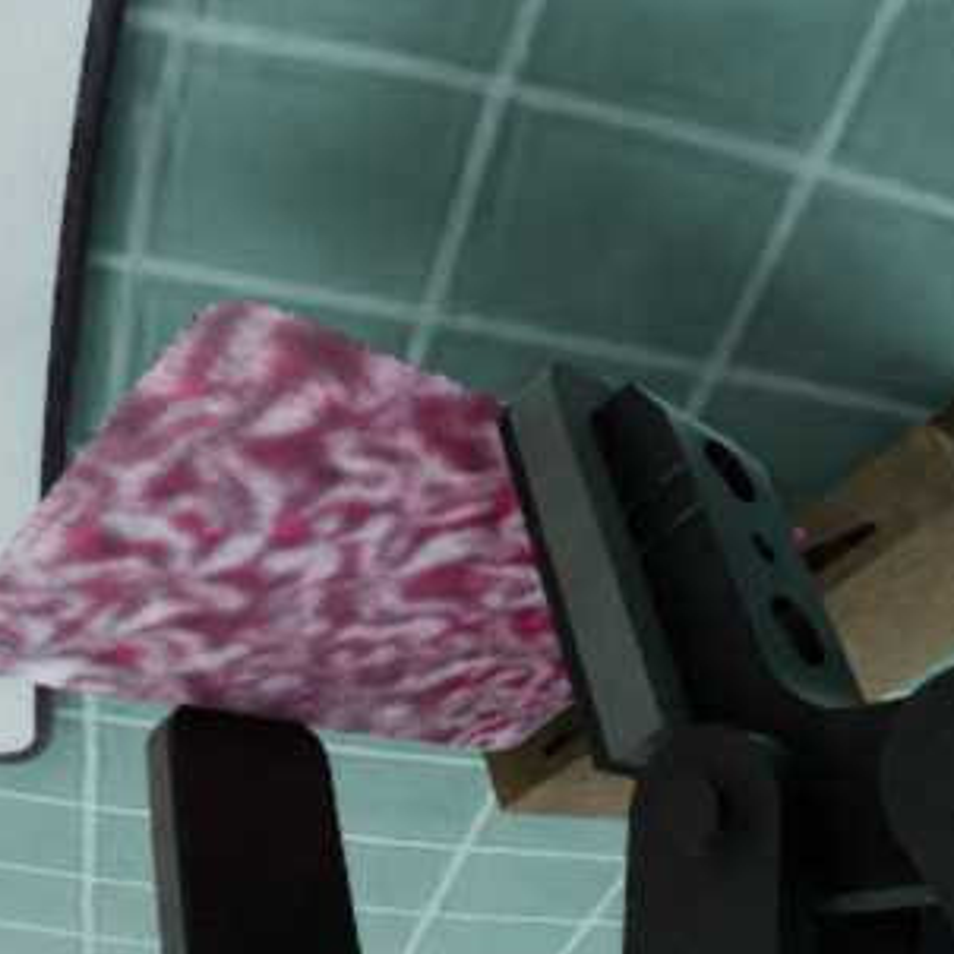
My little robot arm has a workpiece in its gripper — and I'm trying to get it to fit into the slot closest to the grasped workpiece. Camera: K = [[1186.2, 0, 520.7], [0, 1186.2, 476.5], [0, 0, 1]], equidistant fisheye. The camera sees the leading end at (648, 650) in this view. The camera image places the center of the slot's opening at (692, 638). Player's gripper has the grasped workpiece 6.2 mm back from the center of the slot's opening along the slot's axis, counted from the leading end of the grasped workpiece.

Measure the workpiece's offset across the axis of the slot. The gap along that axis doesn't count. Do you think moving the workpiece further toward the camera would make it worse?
No
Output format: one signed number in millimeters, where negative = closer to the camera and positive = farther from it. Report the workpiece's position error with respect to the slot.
1.9
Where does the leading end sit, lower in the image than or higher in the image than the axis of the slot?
lower
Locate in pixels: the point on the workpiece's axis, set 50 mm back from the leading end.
(359, 582)
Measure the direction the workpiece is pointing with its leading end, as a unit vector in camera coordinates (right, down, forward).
[0.67, 0.24, 0.70]
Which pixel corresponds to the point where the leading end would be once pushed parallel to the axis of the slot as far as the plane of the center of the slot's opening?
(676, 657)
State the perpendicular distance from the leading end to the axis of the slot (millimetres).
3.6 mm
